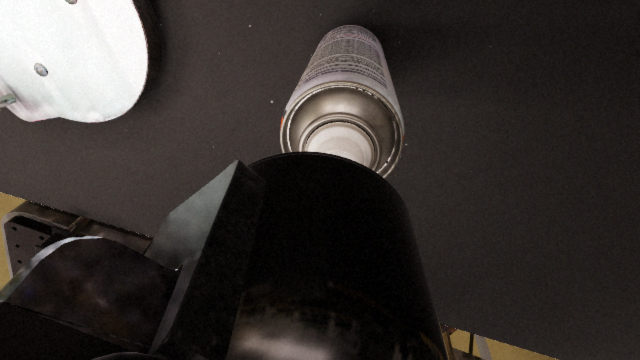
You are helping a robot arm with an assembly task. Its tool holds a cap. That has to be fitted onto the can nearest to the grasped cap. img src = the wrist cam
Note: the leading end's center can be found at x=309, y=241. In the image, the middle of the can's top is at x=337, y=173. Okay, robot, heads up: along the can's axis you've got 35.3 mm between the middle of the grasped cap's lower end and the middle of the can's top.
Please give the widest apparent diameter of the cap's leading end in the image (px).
206 px

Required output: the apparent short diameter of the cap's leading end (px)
154 px

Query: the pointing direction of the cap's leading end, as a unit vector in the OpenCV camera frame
[0.04, -0.54, 0.84]

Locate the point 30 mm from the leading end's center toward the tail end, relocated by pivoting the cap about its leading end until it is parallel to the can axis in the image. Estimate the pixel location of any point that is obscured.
x=288, y=354

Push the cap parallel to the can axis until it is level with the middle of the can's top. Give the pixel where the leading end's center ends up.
x=321, y=171

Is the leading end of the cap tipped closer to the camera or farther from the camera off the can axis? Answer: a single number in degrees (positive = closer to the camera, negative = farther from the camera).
-1

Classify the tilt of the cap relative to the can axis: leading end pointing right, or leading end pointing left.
left

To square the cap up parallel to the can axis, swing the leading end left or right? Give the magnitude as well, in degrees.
right, 3°

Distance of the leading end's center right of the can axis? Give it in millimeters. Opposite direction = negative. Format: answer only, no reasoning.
-5.5

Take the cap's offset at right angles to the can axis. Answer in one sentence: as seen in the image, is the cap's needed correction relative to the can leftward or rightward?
Its needed correction is rightward.
